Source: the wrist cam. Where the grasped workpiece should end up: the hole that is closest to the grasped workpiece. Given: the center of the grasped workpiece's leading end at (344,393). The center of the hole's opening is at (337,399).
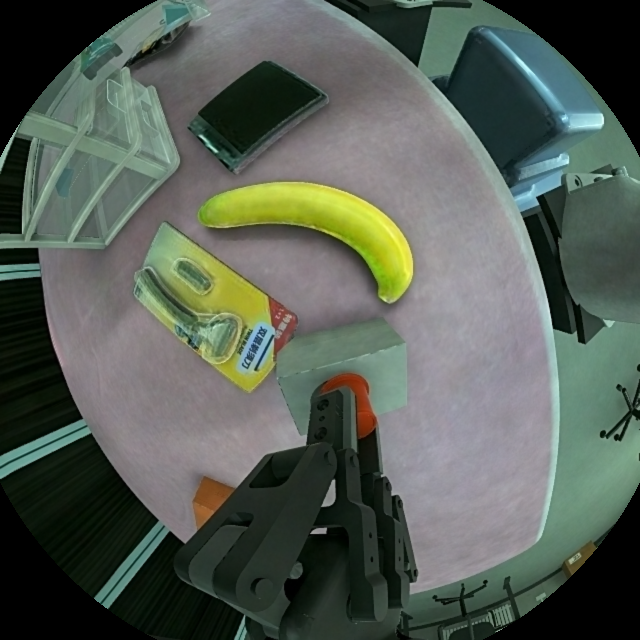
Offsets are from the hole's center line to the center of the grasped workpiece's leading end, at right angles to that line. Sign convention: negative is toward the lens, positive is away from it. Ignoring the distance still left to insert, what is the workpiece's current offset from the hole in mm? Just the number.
-6.1
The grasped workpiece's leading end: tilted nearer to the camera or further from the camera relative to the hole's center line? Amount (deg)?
0°
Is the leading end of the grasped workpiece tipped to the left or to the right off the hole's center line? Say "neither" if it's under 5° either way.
neither
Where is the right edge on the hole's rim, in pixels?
(363,390)
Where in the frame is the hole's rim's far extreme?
(343,416)
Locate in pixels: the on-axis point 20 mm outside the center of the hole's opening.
(344,421)
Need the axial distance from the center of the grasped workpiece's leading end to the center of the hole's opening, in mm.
3.4 mm
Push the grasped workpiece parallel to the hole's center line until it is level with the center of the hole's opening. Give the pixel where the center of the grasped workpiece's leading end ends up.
(342,390)
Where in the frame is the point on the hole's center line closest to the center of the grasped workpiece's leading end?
(338,403)
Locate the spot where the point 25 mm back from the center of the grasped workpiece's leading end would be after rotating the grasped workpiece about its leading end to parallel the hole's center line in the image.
(354,422)
